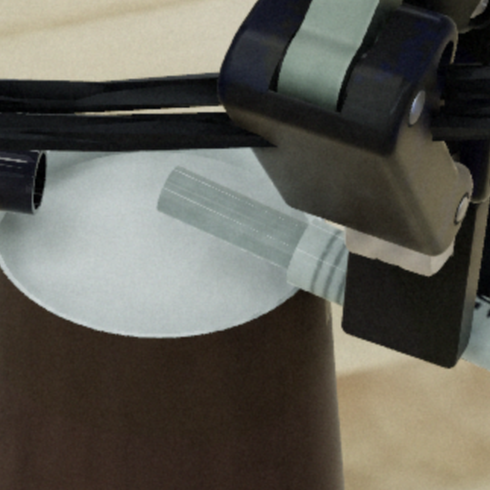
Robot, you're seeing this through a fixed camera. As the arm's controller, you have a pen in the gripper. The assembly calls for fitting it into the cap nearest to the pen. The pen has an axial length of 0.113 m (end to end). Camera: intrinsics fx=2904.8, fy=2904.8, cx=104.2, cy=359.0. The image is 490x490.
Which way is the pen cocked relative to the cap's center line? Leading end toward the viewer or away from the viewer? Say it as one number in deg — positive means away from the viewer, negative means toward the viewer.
6.6
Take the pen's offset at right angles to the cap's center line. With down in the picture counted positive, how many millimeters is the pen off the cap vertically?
-1.9 mm
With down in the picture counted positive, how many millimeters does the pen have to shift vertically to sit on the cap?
1.9 mm
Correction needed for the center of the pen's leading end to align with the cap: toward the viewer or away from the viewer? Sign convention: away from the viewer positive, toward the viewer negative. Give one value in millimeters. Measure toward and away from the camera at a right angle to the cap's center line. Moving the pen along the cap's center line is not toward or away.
2.7
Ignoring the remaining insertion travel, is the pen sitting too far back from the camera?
No.
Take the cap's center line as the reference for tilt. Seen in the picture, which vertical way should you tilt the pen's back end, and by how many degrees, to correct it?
Up, 15.5°
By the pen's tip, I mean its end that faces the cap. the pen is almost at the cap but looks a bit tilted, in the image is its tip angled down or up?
its tip is angled up.
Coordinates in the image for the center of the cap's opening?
(39, 180)
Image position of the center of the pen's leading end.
(168, 188)
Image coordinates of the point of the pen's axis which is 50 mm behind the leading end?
(423, 304)
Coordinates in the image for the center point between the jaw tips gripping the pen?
(417, 306)
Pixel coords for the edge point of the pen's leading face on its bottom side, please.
(158, 212)
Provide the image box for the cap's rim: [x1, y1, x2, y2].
[33, 152, 46, 209]
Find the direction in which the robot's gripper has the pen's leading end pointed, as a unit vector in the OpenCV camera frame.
[-0.88, -0.41, 0.23]
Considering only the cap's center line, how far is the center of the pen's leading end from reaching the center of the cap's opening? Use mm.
23.6 mm
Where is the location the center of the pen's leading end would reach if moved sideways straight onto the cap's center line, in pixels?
(168, 199)
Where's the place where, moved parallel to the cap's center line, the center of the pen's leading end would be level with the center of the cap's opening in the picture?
(38, 169)
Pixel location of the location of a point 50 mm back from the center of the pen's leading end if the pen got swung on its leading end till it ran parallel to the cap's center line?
(448, 229)
